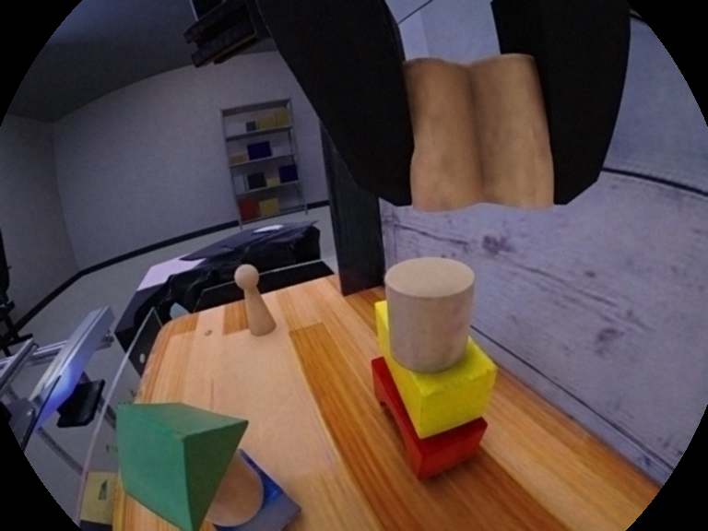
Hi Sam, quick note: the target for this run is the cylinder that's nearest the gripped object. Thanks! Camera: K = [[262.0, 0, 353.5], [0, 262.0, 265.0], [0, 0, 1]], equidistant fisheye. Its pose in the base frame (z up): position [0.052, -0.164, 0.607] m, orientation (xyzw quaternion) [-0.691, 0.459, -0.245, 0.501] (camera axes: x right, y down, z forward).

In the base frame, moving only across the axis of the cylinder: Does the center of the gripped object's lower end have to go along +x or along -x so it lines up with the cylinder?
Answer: +x
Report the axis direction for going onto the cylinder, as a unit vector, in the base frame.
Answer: [0.00, 0.00, -1.00]
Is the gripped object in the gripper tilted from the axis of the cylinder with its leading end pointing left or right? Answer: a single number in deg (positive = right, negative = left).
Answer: 2
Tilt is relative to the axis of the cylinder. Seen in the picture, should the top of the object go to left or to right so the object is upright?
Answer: right
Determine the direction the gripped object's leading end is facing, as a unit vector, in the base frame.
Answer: [0.05, -0.04, -1.00]
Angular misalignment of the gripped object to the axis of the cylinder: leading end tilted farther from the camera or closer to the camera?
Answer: farther
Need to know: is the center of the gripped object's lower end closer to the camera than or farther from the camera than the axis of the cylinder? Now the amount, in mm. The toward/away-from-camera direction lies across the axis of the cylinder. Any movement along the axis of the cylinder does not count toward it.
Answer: 19 mm closer
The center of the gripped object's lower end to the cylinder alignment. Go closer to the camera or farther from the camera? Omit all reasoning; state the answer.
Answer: farther
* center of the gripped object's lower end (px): [477, 194]
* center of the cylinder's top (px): [430, 273]
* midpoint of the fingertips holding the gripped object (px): [475, 173]
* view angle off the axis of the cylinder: 65°
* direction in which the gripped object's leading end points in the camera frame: [0.18, 0.90, 0.40]
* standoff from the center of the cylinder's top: 27 mm
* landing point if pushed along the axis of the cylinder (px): [472, 308]
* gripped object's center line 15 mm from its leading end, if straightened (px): [473, 121]
